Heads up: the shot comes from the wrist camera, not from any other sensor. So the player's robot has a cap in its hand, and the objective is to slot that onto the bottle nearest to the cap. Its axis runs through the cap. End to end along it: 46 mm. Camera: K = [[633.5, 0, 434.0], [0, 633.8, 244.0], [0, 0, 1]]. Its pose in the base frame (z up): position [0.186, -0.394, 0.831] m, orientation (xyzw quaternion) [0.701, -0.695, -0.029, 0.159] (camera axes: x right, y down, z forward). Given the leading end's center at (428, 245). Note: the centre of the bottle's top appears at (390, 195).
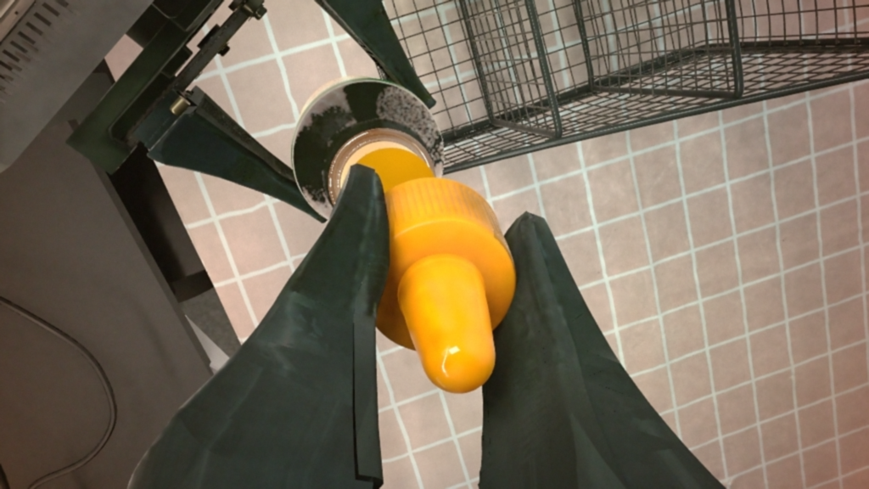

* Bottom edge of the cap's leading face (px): (427, 307)
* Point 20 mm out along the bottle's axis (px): (400, 212)
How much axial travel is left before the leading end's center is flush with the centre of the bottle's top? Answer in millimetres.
Unclear when looking along the axis: probably 26 to 43 mm. A look from the side would settle it.
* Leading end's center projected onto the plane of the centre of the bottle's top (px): (407, 211)
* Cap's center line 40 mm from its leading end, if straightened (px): (472, 312)
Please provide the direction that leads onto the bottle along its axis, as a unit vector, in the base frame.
[0.00, 0.00, -1.00]
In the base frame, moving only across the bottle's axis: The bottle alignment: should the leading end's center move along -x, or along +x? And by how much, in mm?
+x, 4.4 mm
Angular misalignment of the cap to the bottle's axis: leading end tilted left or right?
Right
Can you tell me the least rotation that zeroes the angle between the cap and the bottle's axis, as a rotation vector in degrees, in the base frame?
[3, 11, 0]
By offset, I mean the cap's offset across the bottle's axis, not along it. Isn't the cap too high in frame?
No
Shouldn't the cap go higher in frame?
Yes
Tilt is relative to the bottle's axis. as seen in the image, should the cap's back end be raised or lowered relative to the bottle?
it should be raised.
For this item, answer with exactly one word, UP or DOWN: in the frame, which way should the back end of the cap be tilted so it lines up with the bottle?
UP
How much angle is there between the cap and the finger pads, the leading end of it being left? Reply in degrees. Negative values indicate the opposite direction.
0
